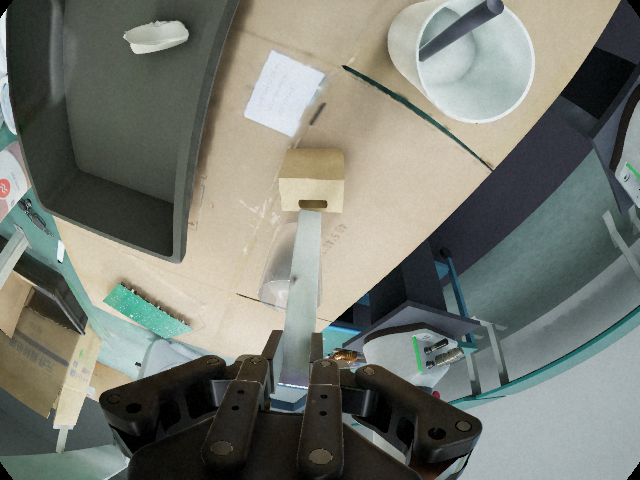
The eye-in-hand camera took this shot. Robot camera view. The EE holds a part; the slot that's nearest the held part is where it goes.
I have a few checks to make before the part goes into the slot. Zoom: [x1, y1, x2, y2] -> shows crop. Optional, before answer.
[260, 180, 360, 280]
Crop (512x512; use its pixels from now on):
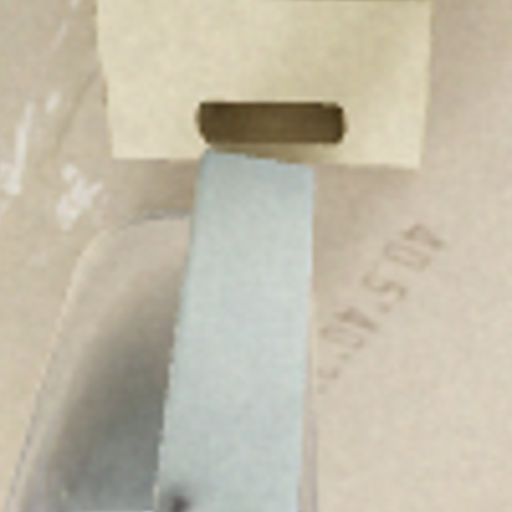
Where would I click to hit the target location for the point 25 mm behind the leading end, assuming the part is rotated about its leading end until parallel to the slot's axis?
[247, 263]
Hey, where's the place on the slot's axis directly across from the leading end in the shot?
[270, 128]
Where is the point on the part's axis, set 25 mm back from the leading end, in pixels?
[246, 265]
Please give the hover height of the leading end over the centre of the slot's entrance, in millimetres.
1.5 mm
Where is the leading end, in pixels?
[257, 164]
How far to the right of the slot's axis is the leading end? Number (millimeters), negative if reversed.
-1.6
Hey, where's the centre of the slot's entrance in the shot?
[271, 122]
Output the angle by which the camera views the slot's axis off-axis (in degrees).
39 degrees
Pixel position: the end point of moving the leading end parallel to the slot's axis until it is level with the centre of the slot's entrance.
[258, 159]
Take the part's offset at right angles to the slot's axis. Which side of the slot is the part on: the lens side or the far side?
the far side
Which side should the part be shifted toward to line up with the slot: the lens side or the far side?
the lens side
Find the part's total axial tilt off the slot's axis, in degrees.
1 degree
